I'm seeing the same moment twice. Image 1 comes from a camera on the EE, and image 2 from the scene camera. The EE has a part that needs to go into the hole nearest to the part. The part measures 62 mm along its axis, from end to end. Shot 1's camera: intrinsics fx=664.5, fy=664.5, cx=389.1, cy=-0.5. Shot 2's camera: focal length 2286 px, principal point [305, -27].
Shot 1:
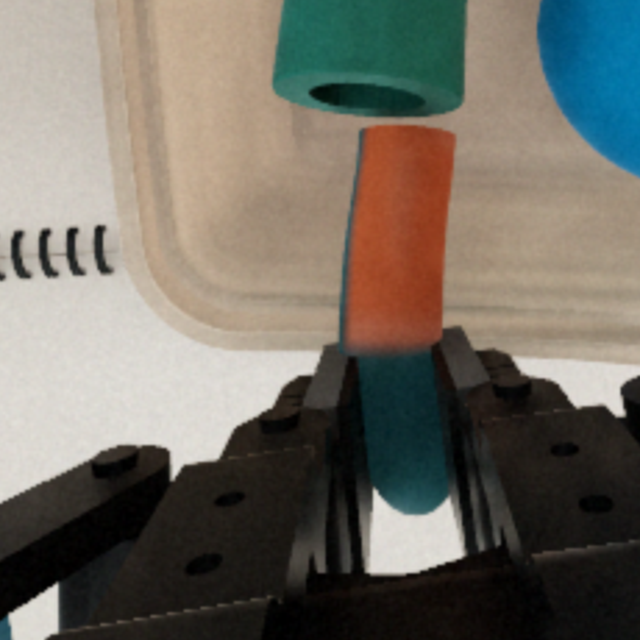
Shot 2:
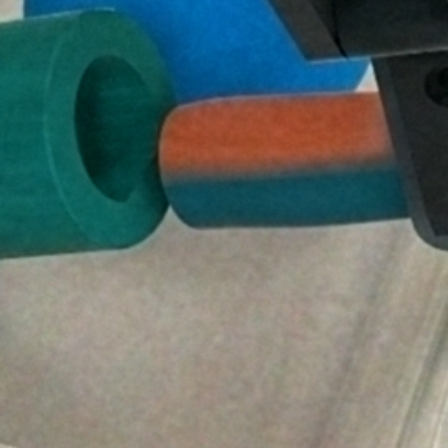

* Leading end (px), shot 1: [407, 132]
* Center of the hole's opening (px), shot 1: [367, 98]
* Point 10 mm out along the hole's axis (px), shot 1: [362, 154]
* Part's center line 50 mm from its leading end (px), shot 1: [394, 429]
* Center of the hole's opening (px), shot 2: [117, 127]
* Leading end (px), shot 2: [191, 165]
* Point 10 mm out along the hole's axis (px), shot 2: [177, 120]
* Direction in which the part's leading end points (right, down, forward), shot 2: [-0.89, 0.12, 0.45]
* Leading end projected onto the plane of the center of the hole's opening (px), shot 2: [172, 167]
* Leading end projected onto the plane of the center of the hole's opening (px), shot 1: [409, 115]

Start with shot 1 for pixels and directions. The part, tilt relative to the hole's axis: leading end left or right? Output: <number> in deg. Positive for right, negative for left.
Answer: -1

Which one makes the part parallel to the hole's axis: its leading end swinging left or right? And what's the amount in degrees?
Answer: Right, 1 deg

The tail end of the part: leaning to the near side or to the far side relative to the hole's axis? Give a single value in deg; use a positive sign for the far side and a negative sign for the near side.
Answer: 1

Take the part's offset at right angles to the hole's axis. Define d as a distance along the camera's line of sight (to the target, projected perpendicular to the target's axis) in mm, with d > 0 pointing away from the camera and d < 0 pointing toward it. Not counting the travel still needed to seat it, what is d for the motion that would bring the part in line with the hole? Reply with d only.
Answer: -12.8

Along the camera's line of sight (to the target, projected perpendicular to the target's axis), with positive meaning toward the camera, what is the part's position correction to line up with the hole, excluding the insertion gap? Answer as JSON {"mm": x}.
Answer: {"mm": 12.8}
